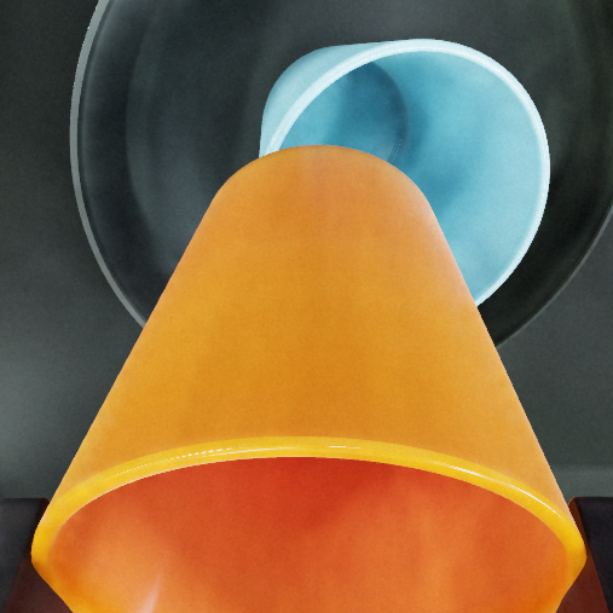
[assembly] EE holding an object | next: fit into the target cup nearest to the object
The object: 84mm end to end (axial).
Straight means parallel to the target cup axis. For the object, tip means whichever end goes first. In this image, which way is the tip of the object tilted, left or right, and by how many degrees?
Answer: Right, 12 degrees
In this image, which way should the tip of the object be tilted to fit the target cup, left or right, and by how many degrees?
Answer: Left, 12 degrees
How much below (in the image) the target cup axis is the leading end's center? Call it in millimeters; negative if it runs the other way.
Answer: +3
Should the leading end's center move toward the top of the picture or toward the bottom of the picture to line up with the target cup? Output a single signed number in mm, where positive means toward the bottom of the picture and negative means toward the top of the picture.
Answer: -3
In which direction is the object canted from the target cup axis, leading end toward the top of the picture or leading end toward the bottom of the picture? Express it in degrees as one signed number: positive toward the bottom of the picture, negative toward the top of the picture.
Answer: -13
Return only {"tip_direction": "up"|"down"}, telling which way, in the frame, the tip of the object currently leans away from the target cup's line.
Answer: {"tip_direction": "up"}
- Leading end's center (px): (320, 247)
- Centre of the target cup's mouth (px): (408, 209)
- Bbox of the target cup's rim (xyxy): [265, 52, 541, 332]
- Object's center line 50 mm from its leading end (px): (315, 415)
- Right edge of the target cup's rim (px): (540, 199)
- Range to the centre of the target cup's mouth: 16.7 cm
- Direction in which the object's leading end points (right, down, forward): [0.01, -0.73, 0.68]
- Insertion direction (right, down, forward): [-0.21, -0.54, 0.81]
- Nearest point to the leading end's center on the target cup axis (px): (423, 226)
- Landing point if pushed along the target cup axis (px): (311, 229)
